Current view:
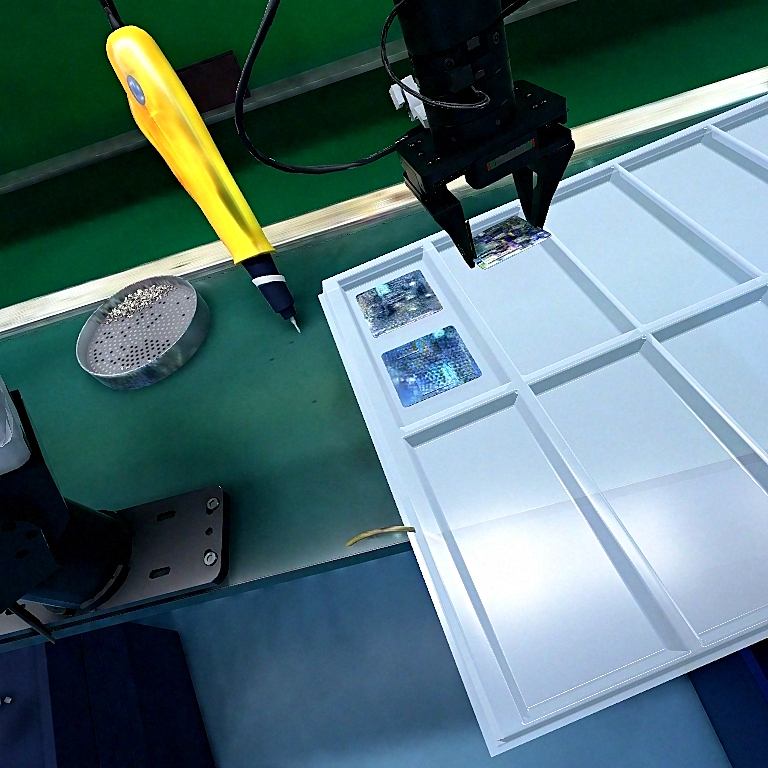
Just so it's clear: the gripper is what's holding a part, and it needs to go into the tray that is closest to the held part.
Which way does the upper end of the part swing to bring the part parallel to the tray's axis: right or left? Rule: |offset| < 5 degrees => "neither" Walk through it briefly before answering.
Bottom at (500, 241)
10 mm back along its center line: (497, 230)
If it were straight, that would be at (500, 231)
The difference has a component of 3.0 px left
At about 1.28 px/mm, that's 3.0 / 1.28 = 2.3 mm
Its upper end leans asin(2.3 / 10) = 13° that way, so its bottom points right
Answer: right

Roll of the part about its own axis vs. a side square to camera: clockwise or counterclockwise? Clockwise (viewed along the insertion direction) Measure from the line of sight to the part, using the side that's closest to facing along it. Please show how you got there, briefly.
Across its bottom, its midline runs from (468, 257) to (533, 225)
Square to the camera, that would run from (466, 253) to (536, 228)
So it's rolled about 18° counterclockwise
Answer: counterclockwise

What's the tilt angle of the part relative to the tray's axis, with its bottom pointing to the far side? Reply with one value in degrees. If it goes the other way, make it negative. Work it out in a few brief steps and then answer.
Bottom at (500, 241)
10 mm back along its center line: (497, 230)
If it were straight, that would be at (500, 231)
The difference has a component of 2.1 px to the far side
At about 0.82 px/mm, that's 2.1 / 0.82 = 2.6 mm
Its upper end leans asin(2.6 / 10) = 15° that way, so its bottom points to the near side
Answer: -15

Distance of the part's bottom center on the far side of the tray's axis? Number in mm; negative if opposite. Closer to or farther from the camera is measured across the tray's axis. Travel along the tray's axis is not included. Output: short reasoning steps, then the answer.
Bottom at (500, 241), tray at (520, 278)
Gap along the axis ≈ 20.7 mm
Pushed straight in, it lands at (501, 260)
Its miss has a component of 19.5 px to the far side
Scale that way ≈ 0.84 px/mm
Offset = 19.5 / 0.84 = 23.2 mm
Answer: 23.2

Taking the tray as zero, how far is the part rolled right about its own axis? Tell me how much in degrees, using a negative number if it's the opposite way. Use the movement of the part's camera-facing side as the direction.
-1
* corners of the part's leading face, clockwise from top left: (455, 246), (515, 215), (553, 235), (484, 270)
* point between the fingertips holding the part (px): (500, 245)
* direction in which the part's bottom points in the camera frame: [0.40, 0.72, 0.56]
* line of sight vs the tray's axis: 45 degrees
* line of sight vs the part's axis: 66 degrees
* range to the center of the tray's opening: 40.5 cm
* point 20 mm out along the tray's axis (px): (521, 260)
